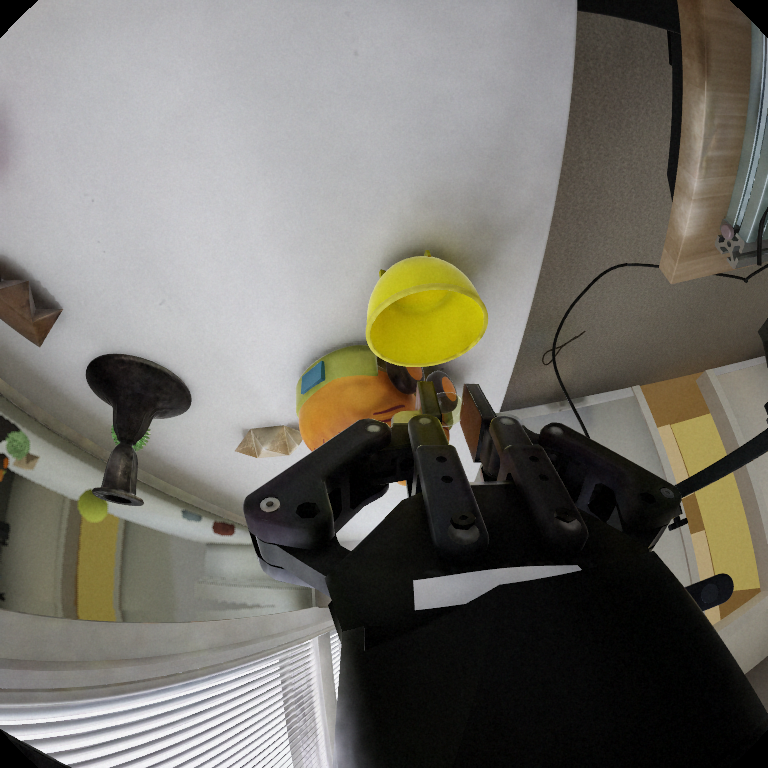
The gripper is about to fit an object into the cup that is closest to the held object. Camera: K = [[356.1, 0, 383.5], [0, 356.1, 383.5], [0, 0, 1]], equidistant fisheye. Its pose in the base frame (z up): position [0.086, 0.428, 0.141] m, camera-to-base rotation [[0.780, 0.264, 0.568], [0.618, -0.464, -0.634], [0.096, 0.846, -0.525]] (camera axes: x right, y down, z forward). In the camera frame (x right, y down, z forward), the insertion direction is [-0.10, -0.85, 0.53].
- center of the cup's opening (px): (428, 332)
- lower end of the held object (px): (444, 406)
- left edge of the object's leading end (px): (425, 410)
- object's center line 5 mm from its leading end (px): (446, 412)
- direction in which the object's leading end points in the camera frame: [0.01, -0.53, 0.85]
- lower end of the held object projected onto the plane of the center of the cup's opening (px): (435, 362)
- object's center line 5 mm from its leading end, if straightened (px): (446, 415)
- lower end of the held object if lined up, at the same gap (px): (438, 380)

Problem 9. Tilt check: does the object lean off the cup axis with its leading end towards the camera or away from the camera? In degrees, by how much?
27.1° away

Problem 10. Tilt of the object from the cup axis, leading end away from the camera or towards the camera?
away

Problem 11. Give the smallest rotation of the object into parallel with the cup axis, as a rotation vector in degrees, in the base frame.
[17, 21, 0]

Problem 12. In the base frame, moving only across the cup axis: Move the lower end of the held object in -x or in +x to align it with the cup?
-x

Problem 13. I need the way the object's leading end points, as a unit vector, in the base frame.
[0.36, -0.29, -0.89]

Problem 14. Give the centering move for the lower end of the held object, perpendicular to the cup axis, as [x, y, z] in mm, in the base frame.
[-20.7, 15.7, 0.0]

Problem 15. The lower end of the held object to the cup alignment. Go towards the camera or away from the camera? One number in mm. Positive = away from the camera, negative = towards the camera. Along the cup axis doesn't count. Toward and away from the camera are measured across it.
-26.0

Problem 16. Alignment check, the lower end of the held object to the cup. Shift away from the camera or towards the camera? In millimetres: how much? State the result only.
26.0 mm towards
